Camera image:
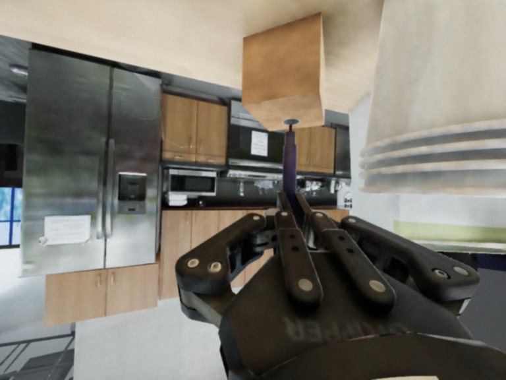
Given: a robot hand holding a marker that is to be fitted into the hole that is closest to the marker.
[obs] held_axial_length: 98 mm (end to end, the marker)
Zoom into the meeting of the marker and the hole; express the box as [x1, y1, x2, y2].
[220, 80, 320, 180]
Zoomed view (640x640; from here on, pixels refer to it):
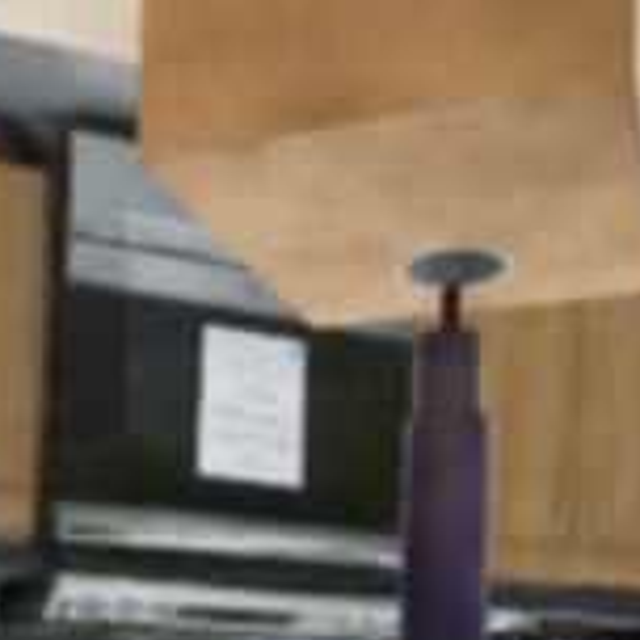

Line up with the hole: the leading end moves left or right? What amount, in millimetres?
0.5 mm right

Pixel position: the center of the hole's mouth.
(454, 269)

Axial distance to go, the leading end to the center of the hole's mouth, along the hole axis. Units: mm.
3.1 mm

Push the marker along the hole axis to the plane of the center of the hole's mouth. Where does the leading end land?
(451, 260)

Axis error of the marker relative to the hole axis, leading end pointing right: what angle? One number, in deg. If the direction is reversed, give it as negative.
0.0

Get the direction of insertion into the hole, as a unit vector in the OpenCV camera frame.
[0.02, -1.00, 0.00]

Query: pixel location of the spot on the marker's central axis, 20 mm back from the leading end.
(447, 428)

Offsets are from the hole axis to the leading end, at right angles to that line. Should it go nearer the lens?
No

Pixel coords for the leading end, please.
(451, 283)

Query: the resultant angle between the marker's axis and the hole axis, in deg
1.2
